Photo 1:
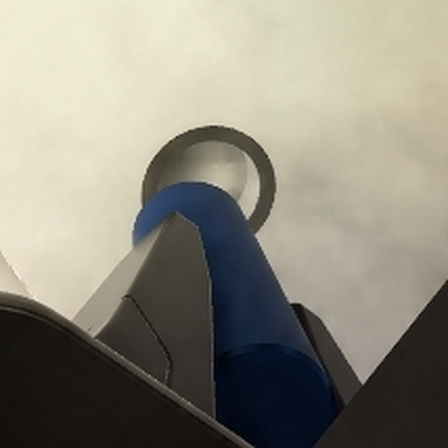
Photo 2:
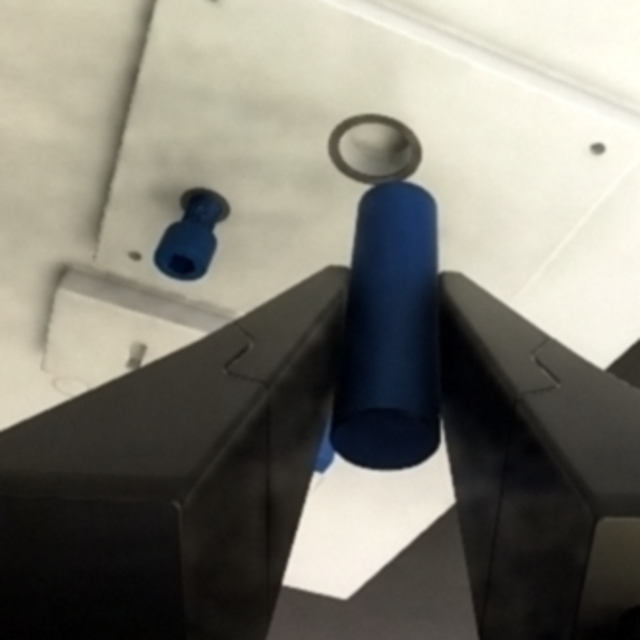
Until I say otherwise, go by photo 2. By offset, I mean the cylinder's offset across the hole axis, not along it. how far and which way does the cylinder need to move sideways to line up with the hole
7.0 mm left
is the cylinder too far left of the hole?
no
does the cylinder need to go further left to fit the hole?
yes
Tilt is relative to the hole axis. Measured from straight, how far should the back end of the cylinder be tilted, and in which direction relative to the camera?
3°, away from the camera
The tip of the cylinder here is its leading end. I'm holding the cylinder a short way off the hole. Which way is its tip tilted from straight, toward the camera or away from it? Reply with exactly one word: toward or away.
away
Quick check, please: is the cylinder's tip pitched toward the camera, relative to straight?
No
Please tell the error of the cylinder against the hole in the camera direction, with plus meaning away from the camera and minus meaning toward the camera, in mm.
-4.2 mm
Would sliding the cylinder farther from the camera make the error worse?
No
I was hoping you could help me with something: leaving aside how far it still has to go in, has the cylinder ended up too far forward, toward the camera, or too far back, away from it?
forward
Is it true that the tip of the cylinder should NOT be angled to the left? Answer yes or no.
yes
